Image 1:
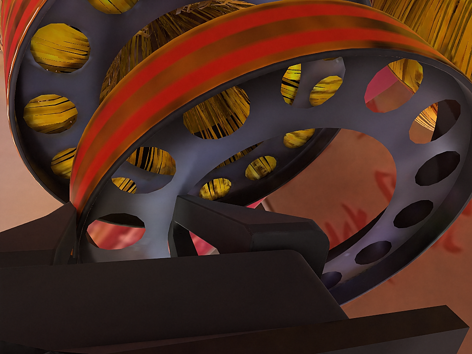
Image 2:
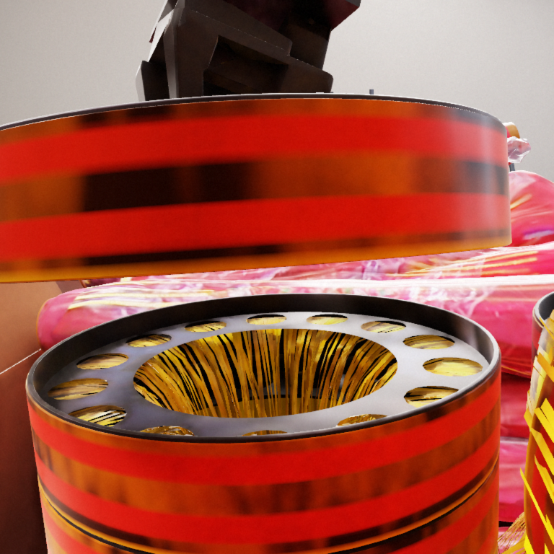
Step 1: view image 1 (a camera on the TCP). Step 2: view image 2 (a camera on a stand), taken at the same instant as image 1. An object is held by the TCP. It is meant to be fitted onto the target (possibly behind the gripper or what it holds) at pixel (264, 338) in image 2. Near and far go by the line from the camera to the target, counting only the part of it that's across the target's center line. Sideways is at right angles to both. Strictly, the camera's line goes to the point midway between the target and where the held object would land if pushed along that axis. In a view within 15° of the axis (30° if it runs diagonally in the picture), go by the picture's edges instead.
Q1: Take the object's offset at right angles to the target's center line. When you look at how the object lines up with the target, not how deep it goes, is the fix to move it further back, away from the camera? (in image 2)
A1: Yes

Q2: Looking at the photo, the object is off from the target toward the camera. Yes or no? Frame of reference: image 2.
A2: Yes

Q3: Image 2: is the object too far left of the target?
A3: yes

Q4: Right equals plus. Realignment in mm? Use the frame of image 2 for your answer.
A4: 7 mm

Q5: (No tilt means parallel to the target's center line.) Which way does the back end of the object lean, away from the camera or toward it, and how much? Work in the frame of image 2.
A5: Away from the camera, 7 degrees.

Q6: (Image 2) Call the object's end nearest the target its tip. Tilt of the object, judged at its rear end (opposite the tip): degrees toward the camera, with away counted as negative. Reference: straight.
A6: -7°
